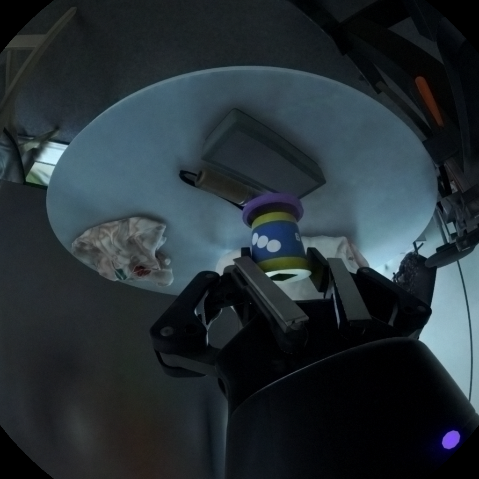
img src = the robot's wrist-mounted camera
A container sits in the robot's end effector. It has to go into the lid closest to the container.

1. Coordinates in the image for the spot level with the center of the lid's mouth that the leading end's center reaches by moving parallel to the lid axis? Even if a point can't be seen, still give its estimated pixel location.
[273, 221]
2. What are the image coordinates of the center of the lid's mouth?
[273, 217]
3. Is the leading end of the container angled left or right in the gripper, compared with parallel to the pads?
left
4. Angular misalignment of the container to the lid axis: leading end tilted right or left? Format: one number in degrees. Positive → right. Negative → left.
-1
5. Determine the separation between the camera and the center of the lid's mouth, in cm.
17.4 cm
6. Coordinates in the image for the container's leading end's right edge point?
[296, 220]
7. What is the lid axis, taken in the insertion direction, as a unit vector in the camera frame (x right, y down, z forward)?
[-0.03, -0.90, 0.43]
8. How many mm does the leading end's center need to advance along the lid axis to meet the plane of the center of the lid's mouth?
2.2 mm
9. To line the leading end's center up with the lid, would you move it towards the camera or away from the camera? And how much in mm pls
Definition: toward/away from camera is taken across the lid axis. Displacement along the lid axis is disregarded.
towards, 5.7 mm
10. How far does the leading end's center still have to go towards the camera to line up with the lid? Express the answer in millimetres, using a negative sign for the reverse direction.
5.7
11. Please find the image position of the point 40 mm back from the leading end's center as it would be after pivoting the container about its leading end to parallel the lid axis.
[279, 268]
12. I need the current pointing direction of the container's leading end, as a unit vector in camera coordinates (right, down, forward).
[-0.05, -0.91, 0.41]
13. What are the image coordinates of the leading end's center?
[273, 223]
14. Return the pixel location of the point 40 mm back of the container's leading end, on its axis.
[279, 268]
